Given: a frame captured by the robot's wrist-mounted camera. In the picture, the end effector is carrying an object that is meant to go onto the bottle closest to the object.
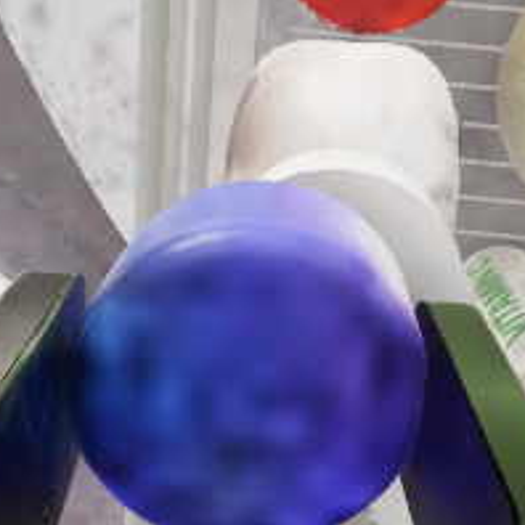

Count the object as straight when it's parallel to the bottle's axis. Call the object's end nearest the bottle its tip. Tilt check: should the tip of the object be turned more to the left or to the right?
right
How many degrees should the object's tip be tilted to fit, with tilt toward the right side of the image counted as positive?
4°
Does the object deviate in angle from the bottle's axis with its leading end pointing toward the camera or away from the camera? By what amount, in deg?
toward, 5°
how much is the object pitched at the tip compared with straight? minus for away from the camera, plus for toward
+5°
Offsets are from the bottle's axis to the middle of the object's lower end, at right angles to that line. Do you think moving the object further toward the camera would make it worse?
No
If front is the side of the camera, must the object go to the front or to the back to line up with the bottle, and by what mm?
To the front, 2.7 mm.
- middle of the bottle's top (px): [331, 307]
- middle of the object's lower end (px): [255, 332]
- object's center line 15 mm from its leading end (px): [249, 400]
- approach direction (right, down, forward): [0.05, -0.32, 0.95]
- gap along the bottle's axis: 5.2 mm
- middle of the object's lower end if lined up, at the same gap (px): [330, 322]
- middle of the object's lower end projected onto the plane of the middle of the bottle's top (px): [259, 316]
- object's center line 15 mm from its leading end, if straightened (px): [241, 389]
